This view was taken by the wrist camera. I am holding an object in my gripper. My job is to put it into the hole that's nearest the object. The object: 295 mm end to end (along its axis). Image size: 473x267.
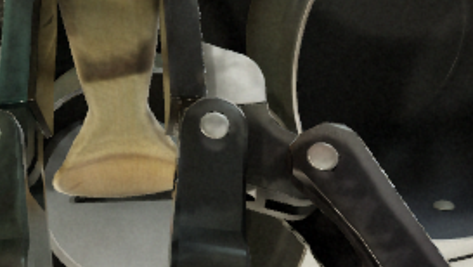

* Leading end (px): (125, 192)
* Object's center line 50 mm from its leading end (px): (123, 166)
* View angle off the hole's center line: 16°
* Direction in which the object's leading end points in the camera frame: [-0.04, 0.37, 0.93]

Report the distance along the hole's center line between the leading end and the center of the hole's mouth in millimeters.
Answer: Unclear at this size: probably 5 to 40 mm. A closer look would settle it.
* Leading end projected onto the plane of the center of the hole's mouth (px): (121, 197)
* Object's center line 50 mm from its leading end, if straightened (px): (144, 168)

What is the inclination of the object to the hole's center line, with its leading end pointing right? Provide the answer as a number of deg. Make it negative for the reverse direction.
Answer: 11

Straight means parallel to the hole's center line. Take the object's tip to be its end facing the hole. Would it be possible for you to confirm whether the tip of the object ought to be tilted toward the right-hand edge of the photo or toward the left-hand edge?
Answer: It ought to be tilted toward the left-hand edge.

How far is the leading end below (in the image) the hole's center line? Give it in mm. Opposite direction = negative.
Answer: 2.6

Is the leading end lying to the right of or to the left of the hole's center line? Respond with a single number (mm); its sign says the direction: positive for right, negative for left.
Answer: -3.6

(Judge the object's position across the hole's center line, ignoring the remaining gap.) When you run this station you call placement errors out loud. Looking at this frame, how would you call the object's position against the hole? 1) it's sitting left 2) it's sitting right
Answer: 1
